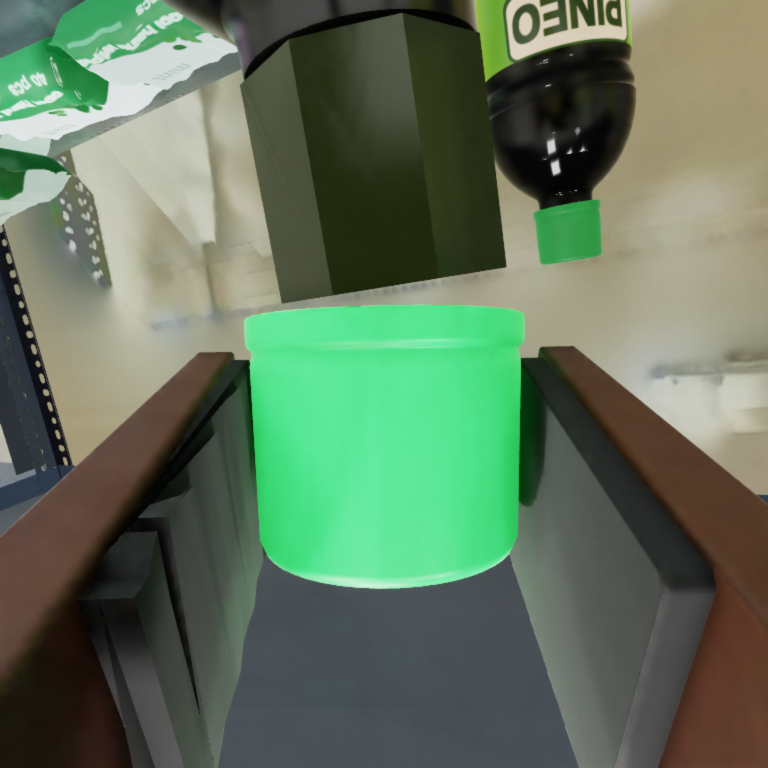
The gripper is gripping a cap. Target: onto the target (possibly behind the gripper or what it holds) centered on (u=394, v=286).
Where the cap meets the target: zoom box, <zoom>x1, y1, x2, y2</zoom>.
<zoom>160, 220, 570, 630</zoom>
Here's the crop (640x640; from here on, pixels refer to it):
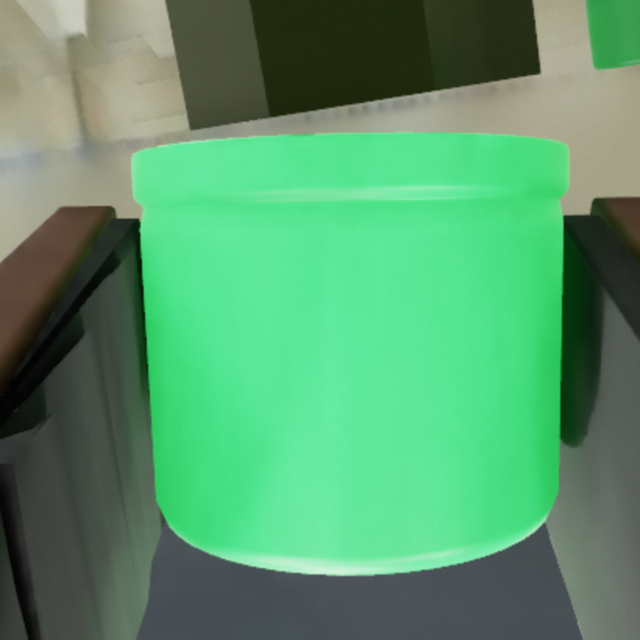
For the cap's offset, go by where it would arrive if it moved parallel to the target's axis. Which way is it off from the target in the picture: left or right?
Left
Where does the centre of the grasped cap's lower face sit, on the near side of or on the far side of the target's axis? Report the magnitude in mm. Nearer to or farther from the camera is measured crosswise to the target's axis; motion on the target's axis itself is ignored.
Unclear from this view: somewhere between 23.0 mm to the near side and 5.0 mm to the far side. A closer look or another angle would help.
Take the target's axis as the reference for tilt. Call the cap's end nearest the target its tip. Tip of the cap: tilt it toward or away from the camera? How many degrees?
Toward, 8°
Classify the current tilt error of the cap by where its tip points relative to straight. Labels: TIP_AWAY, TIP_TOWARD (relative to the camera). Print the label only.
TIP_AWAY
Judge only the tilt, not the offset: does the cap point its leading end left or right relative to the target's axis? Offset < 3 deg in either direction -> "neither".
Right
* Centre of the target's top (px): (366, 103)
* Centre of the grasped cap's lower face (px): (350, 152)
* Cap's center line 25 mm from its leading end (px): (357, 496)
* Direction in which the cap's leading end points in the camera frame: [-0.02, -1.00, -0.05]
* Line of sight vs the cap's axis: 86 deg
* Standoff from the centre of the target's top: 3.2 mm
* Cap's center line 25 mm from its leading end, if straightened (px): (402, 474)
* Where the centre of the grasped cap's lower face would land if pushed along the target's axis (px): (342, 107)
